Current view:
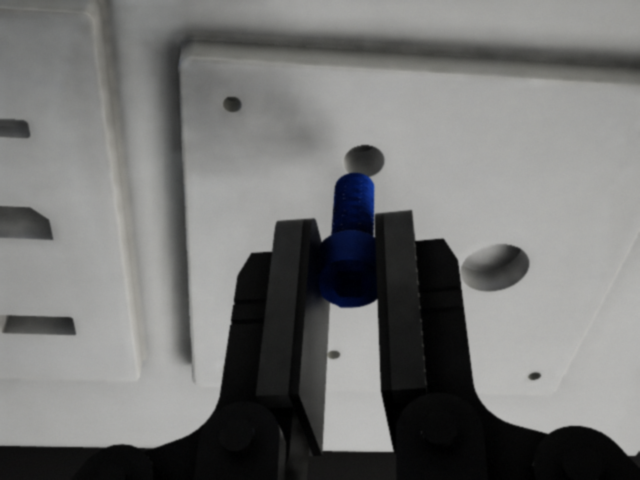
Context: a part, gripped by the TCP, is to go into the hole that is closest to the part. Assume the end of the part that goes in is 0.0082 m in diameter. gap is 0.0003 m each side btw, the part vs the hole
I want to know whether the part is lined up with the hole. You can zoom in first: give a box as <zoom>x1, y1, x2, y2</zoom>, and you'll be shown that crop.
<zoom>220, 100, 460, 340</zoom>
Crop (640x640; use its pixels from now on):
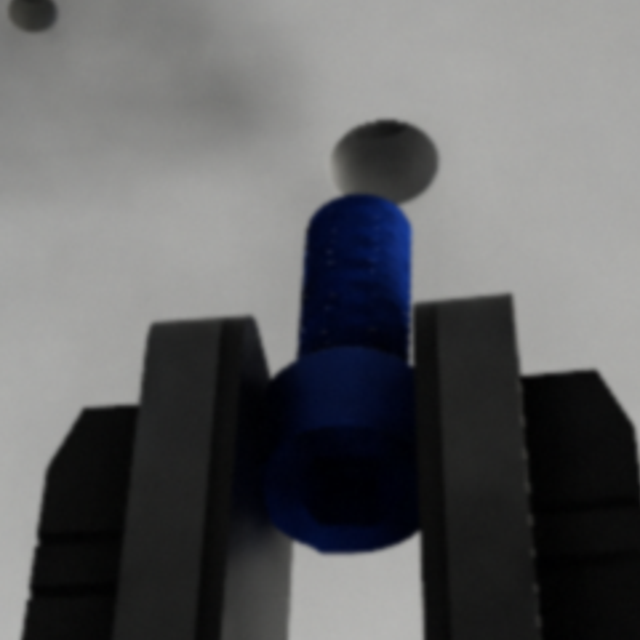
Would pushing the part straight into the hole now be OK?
No. Swing the part's tail end 5° right and 2° to the far side, pivoting on its leading end. Shift the part 2.6 mm right and 2.1 mm to the far side. Then slide it straight in.
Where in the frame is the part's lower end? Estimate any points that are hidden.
(358, 233)
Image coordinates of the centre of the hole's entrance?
(383, 165)
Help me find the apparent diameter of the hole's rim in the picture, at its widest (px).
108
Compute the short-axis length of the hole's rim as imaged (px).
84
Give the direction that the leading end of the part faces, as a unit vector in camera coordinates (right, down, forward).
[0.06, -0.67, 0.74]
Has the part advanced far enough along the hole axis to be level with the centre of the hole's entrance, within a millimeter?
No
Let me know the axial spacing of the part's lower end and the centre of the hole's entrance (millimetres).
10.7
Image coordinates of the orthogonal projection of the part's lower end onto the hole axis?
(393, 250)
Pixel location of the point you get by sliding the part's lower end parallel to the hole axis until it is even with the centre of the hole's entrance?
(349, 148)
